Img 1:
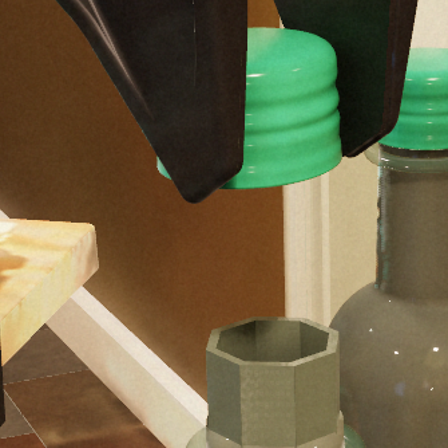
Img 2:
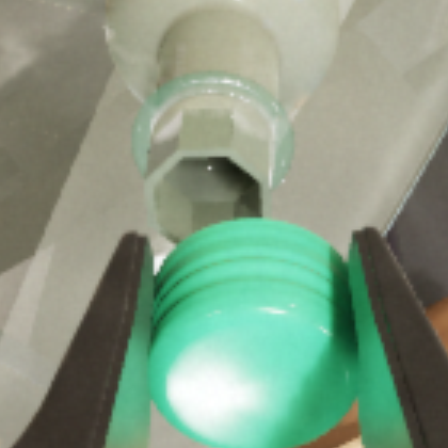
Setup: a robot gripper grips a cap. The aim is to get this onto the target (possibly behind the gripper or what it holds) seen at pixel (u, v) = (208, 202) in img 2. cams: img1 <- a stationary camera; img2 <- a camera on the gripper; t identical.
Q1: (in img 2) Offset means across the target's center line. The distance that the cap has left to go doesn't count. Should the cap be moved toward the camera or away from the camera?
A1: away from the camera
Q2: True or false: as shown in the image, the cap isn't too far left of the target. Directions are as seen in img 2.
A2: True
